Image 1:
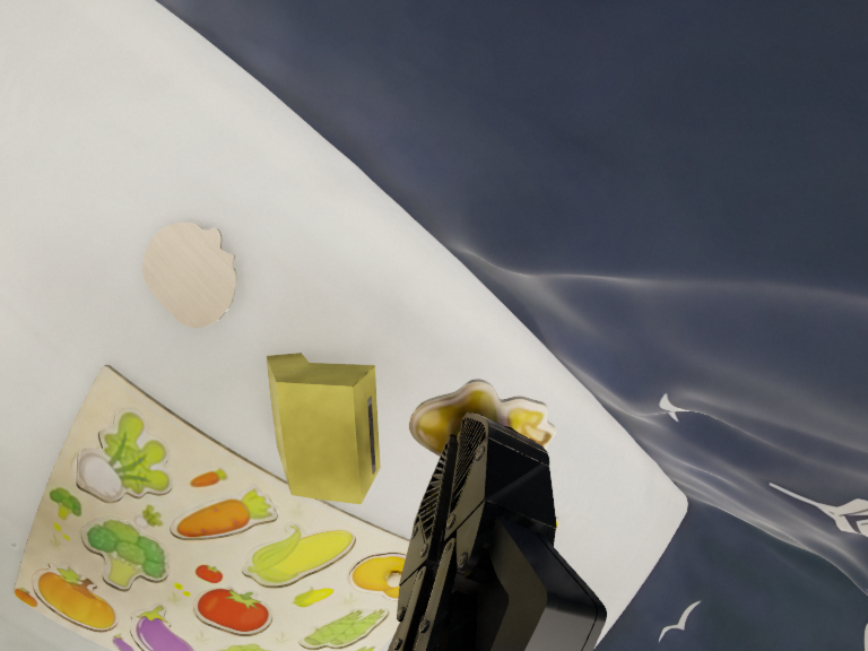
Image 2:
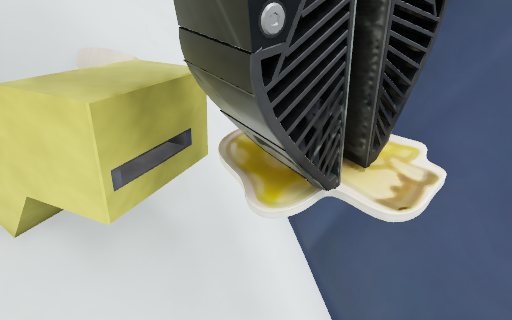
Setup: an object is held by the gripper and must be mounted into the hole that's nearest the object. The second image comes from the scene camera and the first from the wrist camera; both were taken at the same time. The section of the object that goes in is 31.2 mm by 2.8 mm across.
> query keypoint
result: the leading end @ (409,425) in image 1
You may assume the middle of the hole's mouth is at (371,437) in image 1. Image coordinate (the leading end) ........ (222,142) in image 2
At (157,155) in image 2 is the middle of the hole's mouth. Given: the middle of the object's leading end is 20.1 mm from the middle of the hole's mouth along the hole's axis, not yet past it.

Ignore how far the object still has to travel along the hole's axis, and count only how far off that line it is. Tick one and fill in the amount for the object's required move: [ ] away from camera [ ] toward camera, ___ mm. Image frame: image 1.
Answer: Away from camera, 9 mm
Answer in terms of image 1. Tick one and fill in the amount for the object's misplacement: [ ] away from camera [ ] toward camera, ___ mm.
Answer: Toward camera, 9 mm
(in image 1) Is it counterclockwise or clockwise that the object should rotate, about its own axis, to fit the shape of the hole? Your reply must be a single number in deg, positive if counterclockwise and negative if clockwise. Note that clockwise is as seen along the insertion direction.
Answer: -12
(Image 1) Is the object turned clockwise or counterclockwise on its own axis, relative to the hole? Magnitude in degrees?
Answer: Counterclockwise, 12°
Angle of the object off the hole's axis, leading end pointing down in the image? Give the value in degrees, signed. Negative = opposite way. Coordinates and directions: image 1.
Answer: 0
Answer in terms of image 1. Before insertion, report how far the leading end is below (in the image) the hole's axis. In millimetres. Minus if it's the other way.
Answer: -7
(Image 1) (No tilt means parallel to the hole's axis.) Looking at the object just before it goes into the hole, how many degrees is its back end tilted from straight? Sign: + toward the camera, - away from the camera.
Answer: +2°
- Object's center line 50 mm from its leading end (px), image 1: (517,429)
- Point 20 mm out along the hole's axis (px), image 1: (411,439)
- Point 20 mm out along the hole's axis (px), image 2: (208,167)
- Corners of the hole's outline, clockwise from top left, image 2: (119,167), (185,131), (186,146), (122,185)
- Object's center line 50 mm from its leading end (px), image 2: (376,166)
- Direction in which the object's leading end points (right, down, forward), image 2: [-0.92, -0.16, 0.35]
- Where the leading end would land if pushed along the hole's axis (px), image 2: (173,131)
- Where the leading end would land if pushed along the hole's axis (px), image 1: (367,423)
